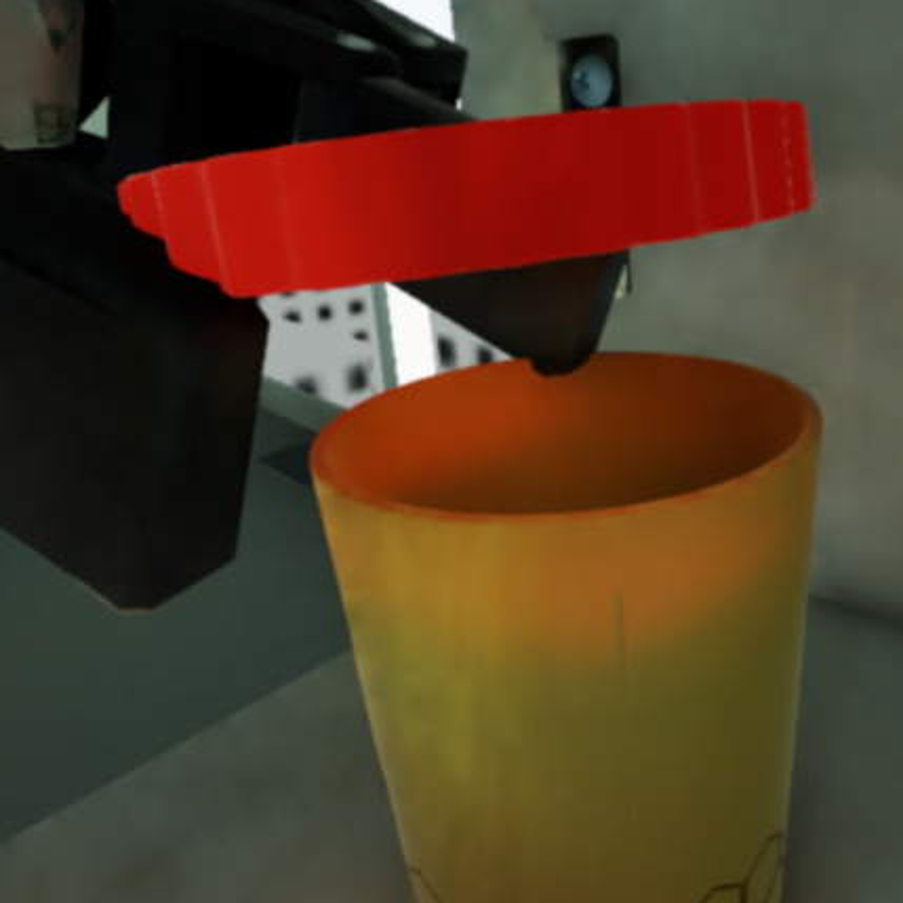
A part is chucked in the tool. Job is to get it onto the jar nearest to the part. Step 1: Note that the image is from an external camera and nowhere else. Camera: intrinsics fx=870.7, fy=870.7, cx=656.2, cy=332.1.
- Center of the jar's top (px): (571, 412)
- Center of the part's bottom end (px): (498, 242)
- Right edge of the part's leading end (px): (800, 202)
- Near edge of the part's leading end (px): (481, 273)
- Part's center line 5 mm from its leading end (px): (488, 180)
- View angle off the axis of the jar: 72 degrees
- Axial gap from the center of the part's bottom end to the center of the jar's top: 16.6 mm
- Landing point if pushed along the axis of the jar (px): (515, 438)
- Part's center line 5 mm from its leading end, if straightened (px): (493, 179)

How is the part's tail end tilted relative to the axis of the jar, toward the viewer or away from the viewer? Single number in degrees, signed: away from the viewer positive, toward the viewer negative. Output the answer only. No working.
4

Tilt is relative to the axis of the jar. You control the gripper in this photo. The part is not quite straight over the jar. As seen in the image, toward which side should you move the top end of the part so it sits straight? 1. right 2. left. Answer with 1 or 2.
1

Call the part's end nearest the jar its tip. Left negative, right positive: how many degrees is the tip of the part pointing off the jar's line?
4°

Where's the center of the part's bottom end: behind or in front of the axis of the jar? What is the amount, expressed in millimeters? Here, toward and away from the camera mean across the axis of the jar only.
5.4 mm in front
